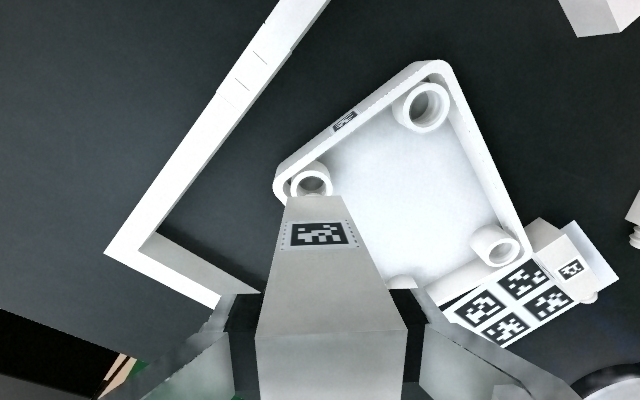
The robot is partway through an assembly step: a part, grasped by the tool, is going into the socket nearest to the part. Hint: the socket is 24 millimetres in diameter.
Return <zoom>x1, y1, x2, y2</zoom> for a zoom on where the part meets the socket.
<zoom>200, 90, 410, 300</zoom>
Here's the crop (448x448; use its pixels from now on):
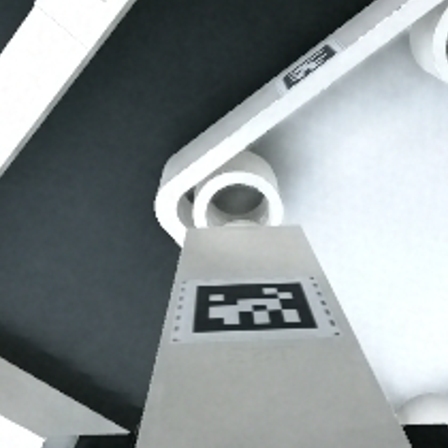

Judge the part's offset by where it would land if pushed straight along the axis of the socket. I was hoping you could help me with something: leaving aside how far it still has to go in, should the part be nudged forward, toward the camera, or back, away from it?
back

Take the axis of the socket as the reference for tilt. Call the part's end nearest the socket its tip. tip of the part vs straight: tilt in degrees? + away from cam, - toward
+10°

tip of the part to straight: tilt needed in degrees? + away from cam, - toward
-10°
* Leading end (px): (241, 249)
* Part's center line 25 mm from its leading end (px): (244, 278)
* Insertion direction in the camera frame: [-0.06, -0.44, 0.89]
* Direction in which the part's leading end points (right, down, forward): [-0.06, -0.28, 0.96]
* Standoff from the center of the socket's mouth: 30.4 mm
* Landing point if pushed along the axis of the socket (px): (238, 210)
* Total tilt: 10 degrees
